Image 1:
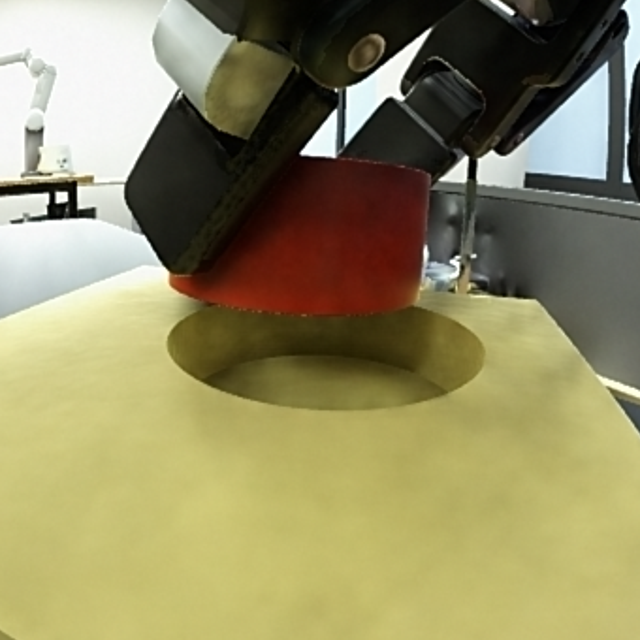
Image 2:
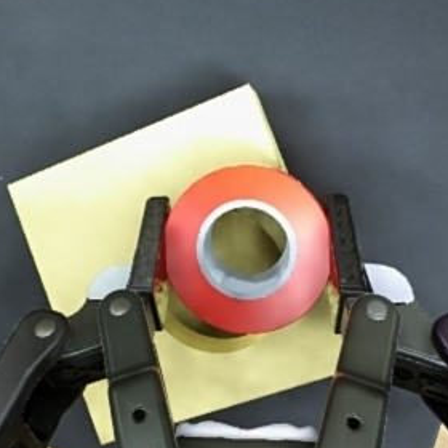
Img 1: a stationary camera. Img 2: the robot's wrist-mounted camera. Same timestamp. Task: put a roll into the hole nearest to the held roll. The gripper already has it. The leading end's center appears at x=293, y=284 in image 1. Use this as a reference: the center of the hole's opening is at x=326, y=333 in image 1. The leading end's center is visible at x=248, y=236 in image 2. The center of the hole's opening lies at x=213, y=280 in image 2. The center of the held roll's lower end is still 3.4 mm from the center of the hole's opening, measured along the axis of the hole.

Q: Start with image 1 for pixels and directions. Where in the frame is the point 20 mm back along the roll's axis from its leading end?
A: x=300, y=186
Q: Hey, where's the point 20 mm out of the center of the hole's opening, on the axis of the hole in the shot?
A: x=331, y=213
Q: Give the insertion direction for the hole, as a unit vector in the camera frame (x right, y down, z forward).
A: [-0.03, 0.97, 0.23]
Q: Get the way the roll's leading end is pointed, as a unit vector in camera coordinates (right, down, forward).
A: [-0.07, 0.98, 0.18]
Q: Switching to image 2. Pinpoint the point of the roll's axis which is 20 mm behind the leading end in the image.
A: x=246, y=247
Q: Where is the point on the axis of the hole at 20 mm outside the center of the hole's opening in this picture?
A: x=203, y=295
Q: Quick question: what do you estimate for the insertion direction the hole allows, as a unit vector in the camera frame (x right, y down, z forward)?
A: [0.19, -0.01, 0.98]
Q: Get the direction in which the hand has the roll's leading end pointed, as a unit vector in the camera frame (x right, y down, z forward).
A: [0.13, -0.01, 0.99]
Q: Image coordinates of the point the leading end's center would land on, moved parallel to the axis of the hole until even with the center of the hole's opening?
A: x=249, y=234
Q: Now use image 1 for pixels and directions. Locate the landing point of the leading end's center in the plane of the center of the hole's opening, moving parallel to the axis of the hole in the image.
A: x=293, y=299
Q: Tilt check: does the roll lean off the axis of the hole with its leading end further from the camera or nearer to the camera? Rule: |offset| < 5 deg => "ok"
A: ok
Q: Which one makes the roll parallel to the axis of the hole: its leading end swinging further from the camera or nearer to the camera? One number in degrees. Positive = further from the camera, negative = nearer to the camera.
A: 3
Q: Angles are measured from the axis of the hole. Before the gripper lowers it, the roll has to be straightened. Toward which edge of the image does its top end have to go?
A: Left
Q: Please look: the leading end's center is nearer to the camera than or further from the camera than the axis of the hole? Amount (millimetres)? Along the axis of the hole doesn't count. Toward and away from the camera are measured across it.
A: Further, 20.3 mm
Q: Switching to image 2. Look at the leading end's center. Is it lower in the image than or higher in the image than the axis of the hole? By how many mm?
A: Higher, 16.8 mm
